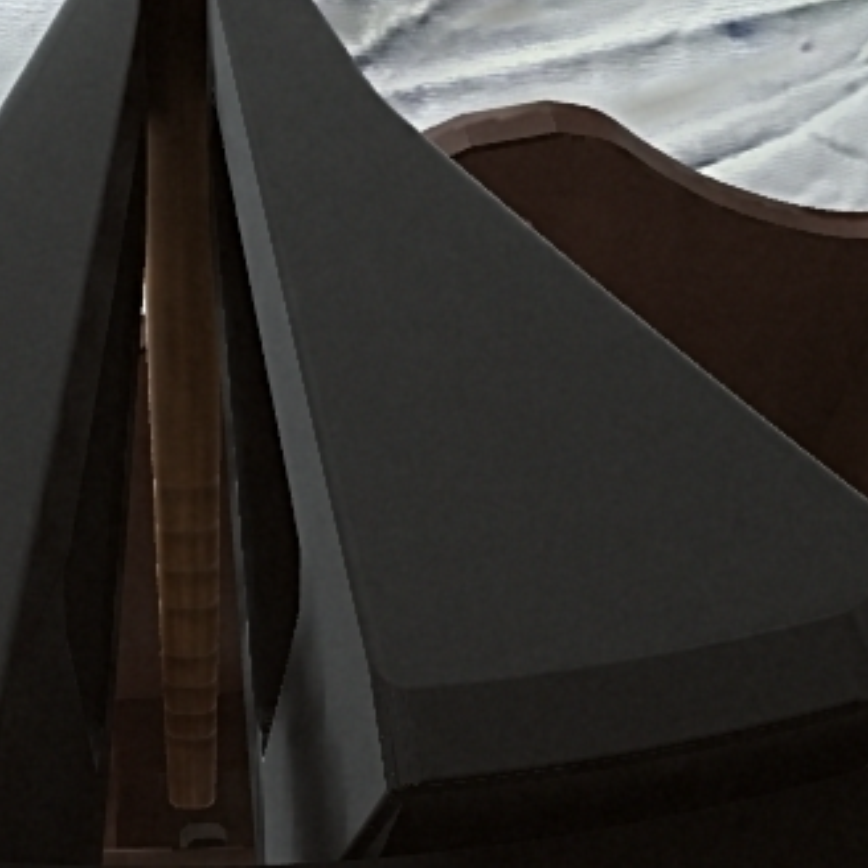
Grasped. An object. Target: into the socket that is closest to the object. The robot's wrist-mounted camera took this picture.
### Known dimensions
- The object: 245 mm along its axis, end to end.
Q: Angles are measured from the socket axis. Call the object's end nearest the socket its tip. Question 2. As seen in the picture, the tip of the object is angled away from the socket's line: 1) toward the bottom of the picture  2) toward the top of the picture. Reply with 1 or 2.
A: 1
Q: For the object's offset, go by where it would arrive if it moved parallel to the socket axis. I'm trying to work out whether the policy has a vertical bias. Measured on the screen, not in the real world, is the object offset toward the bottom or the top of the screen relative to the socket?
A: Top
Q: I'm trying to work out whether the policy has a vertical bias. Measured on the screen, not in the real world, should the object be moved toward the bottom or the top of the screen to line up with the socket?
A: Bottom
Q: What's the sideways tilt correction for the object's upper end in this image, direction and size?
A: Left, 3.7°
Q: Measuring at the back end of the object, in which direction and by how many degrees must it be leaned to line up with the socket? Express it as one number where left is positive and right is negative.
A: +3.7°
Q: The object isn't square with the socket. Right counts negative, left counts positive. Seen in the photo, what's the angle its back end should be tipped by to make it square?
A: 3.7°
